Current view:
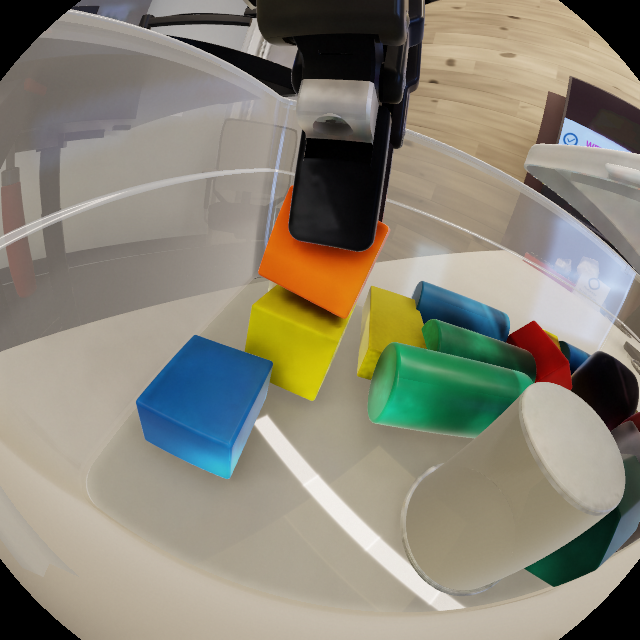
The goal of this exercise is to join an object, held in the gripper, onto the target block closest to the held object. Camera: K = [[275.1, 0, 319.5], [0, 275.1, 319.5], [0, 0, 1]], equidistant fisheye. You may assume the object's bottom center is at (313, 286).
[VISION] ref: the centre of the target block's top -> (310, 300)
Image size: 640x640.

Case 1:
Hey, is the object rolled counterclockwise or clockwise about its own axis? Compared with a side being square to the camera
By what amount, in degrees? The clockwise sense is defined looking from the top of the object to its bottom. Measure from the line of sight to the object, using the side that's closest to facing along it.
10° clockwise
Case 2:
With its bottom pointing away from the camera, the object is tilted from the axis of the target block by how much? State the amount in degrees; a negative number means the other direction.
-7
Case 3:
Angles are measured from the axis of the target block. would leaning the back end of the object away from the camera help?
no
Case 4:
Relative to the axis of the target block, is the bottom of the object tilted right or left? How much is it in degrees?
9° left
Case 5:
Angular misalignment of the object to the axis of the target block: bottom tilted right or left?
left
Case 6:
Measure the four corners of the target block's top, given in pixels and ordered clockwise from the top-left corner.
(250, 303), (289, 273), (358, 298), (339, 339)
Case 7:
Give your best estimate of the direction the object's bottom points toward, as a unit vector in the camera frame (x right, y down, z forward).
[-0.40, 0.83, 0.40]
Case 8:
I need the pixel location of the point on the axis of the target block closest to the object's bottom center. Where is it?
(313, 286)
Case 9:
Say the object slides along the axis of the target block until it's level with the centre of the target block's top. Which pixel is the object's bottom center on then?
(309, 300)
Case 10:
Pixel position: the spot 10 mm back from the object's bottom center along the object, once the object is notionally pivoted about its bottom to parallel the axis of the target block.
(320, 259)
